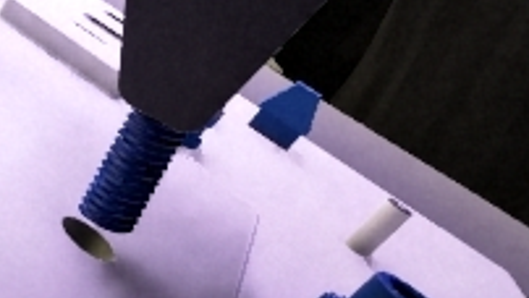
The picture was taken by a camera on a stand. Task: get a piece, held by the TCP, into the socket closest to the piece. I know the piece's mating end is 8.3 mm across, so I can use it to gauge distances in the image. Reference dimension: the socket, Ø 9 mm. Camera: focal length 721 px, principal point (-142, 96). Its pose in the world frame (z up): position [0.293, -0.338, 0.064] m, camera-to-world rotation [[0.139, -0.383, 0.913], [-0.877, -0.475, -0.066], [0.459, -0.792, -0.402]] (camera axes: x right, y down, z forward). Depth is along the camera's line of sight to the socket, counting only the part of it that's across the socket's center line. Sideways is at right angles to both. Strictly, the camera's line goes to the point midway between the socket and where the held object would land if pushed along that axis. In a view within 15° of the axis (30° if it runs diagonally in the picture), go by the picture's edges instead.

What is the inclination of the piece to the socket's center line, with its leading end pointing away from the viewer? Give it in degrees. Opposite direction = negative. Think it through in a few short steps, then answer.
Leading end at (104, 219)
10 mm back along its center line: (136, 161)
If it were straight, that would be at (146, 168)
The difference has a component of 0.2 px away from the viewer
At about 1.96 px/mm, that's 0.2 / 1.96 = 0.1 mm
Its upper end leans asin(0.1 / 10) = 1° that way, so its leading end points toward the viewer
=> -1
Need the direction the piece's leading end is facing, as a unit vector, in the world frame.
[-0.08, -0.14, -0.99]
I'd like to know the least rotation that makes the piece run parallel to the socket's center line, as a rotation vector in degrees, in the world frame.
[8, -5, 0]
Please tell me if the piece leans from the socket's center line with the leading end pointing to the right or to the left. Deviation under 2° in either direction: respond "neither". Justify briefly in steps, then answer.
Leading end at (104, 219)
10 mm back along its center line: (136, 161)
If it were straight, that would be at (146, 168)
The difference has a component of 12.3 px to the left
At about 7.49 px/mm, that's 12.3 / 7.49 = 1.6 mm
Its upper end leans asin(1.6 / 10) = 9° that way, so its leading end points to the right
=> right
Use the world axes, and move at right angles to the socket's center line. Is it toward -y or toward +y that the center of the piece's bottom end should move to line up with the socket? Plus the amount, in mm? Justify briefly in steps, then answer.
Move to the right ≈ 0.0 mm, along [-0.45, -0.90, 0.00]
Move away from the viewer ≈ -0.2 mm, along [0.90, -0.45, 0.00]
y: 0.0 × -0.9 + -0.2 × -0.45 = 0.1 mm
=> 0.1 mm +y
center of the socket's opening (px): (88, 238)
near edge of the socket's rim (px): (81, 247)
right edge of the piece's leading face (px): (131, 234)
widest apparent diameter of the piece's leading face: 61 px
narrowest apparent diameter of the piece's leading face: 19 px
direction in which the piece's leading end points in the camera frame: [-0.34, 0.88, 0.33]
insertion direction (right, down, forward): [-0.46, 0.79, 0.40]
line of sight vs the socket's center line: 67°
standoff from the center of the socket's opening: 3.9 mm
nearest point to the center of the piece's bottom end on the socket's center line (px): (104, 219)
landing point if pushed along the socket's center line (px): (89, 237)
